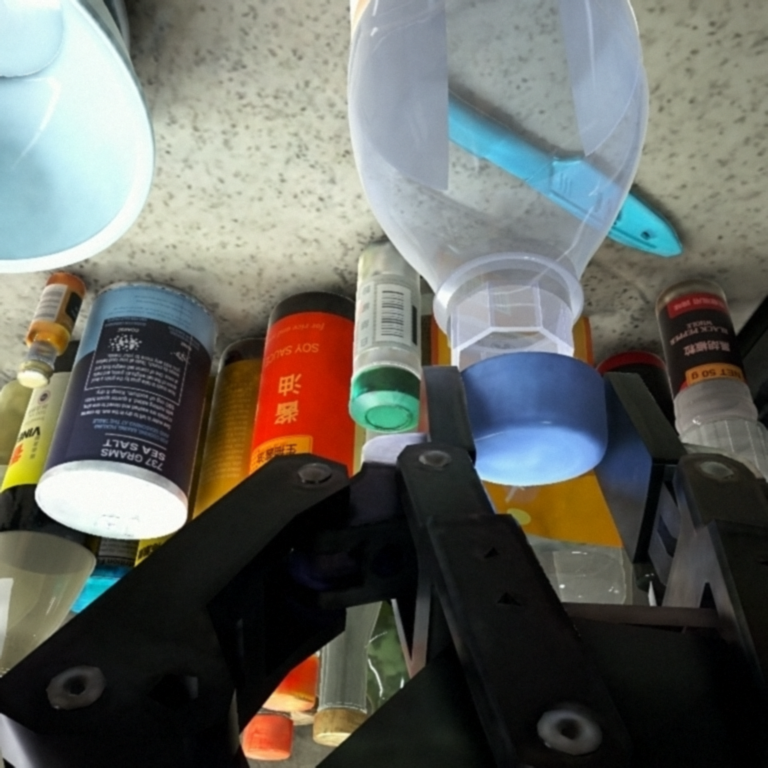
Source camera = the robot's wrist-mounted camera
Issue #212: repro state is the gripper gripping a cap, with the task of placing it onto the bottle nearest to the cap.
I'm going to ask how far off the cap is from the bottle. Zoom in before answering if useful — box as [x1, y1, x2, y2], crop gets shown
[410, 290, 650, 530]
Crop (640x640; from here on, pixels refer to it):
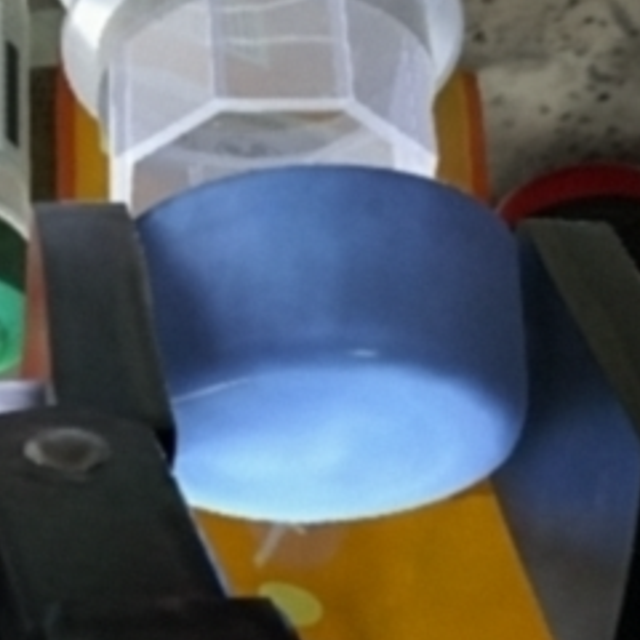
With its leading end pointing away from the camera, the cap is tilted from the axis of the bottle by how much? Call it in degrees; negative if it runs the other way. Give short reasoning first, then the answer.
Leading end at (306,270)
10 mm back along its center line: (314,385)
If it were straight, that would be at (315,379)
The difference has a component of 6.6 px away from the camera
At about 6.98 px/mm, that's 6.6 / 6.98 = 0.9 mm
Its tail end leans asin(0.9 / 10) = 5° that way, so its leading end points toward the camera
Answer: -5
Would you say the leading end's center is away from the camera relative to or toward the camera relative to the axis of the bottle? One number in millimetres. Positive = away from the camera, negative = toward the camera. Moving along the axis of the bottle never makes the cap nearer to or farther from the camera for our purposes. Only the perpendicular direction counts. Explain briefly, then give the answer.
Leading end at (306,270), bottle at (270,198)
Gap along the axis ≈ 5.8 mm
Pushed straight on, it lands at (301,210)
Its miss has a component of 14.3 px away from the camera
Scale that way ≈ 7.46 px/mm
Offset = 14.3 / 7.46 = 1.9 mm
Answer: +1.9
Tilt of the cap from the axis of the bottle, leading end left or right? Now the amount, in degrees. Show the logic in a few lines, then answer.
Leading end at (306,270)
10 mm back along its center line: (314,385)
If it were straight, that would be at (315,379)
The difference has a component of 2.1 px left
At about 13.39 px/mm, that's 2.1 / 13.39 = 0.2 mm
Its tail end leans asin(0.2 / 10) = 1° that way, so its leading end points right
Answer: right, 1 degree
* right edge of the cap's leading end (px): (517,257)
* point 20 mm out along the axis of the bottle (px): (286,415)
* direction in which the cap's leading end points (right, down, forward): [0.03, -0.87, 0.50]
